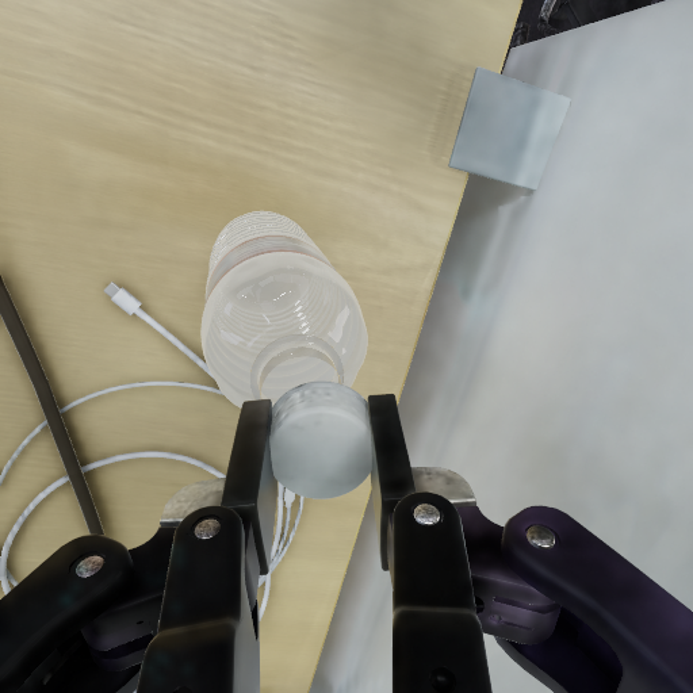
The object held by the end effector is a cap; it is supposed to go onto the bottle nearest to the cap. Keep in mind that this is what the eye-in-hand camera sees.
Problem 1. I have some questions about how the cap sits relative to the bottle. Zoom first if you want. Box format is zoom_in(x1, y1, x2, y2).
zoom_in(190, 260, 430, 500)
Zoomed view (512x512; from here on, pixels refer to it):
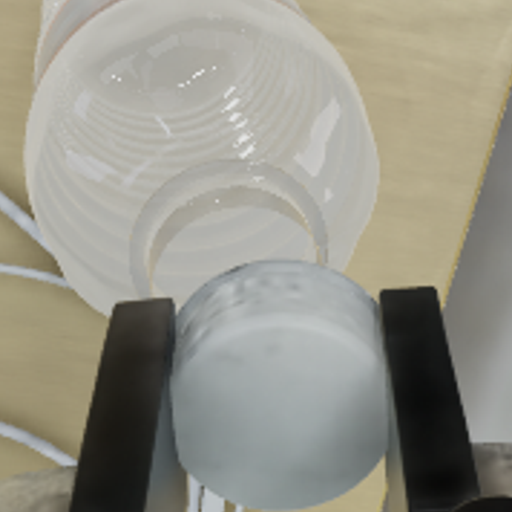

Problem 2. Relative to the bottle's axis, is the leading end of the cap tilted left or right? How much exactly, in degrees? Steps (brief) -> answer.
Leading end at (280, 363)
10 mm back along its center line: (281, 409)
If it were straight, that would be at (295, 408)
The difference has a component of 13.8 px left
At about 8.75 px/mm, that's 13.8 / 8.75 = 1.6 mm
Its rear end leans asin(1.6 / 10) = 9° that way, so its leading end points right
Answer: Right, 9 deg

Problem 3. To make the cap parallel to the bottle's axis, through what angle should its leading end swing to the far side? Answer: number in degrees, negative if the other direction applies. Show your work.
If it were straight, the cap would be seen about 33° from end-on
It's seen about 31° from end-on
Its rear end leans 33 - 31 = 2° to the near side, so its leading end points to the far side
Answer: -2

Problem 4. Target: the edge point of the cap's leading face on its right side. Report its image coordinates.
(394, 336)

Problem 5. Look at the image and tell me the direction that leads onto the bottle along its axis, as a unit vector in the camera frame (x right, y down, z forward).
[-0.21, -0.37, 0.90]

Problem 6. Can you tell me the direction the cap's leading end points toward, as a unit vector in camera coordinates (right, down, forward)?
[-0.05, -0.38, 0.92]

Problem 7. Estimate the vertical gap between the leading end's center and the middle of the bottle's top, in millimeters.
31.7 mm

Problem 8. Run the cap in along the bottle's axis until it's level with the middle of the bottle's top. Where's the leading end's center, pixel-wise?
(245, 253)
